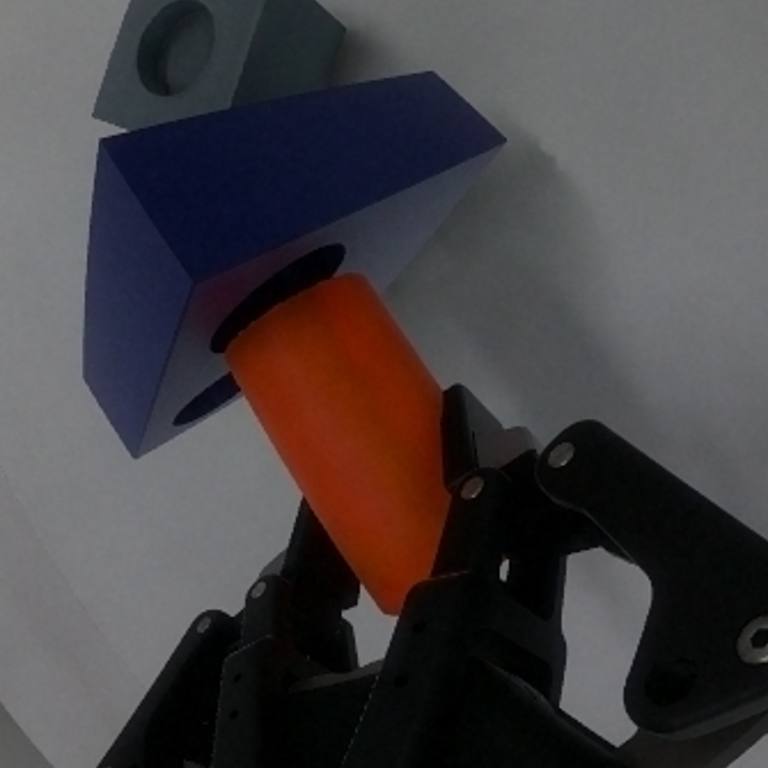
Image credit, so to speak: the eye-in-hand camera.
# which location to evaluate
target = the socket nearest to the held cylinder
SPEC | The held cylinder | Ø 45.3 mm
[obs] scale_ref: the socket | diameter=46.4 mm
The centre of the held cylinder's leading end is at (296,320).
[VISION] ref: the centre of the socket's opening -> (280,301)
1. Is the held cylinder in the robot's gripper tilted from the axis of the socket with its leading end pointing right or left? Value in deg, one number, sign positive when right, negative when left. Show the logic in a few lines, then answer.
Leading end at (296,320)
50 mm back along its center line: (394,475)
If it were straight, that would be at (414,459)
The difference has a component of 24.8 px left
At about 3.8 px/mm, that's 24.8 / 3.8 = 6.5 mm
Its back end leans asin(6.5 / 50) = 7° that way, so its leading end points right
Final answer: 7

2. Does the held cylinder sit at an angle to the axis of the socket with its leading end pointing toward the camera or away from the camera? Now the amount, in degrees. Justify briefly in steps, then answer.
If it were straight, the held cylinder would be seen about 78° from end-on
It's seen about 75° from end-on
Its back end leans 78 - 75 = 3° toward the camera, so its leading end points away from the camera
Final answer: away, 3°
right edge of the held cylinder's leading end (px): (365,277)
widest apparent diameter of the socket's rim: 169 px
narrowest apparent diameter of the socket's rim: 43 px
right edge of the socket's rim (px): (345,249)
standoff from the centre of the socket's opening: 6.2 mm
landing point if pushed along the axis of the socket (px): (282,303)
